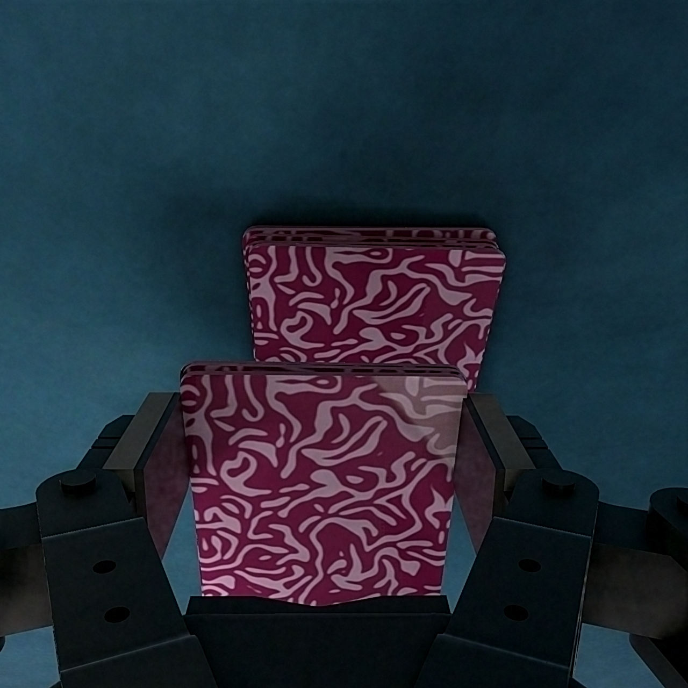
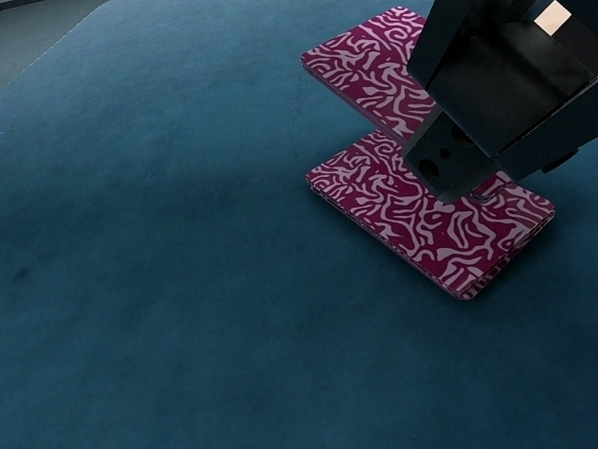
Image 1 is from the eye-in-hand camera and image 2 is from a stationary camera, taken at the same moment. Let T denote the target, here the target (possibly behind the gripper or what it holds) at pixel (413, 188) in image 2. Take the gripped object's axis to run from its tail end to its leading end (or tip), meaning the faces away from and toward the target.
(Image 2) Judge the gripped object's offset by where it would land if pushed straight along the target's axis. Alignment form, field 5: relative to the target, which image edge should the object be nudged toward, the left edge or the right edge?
Left edge

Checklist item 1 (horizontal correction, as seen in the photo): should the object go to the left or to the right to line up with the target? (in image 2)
Left

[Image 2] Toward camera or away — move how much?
13.5 mm toward the camera.

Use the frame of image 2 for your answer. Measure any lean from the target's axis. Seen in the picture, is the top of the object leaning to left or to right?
right

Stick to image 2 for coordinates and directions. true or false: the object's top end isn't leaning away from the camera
true

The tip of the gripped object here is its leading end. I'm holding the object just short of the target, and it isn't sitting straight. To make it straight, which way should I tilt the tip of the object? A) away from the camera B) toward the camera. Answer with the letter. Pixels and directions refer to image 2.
B
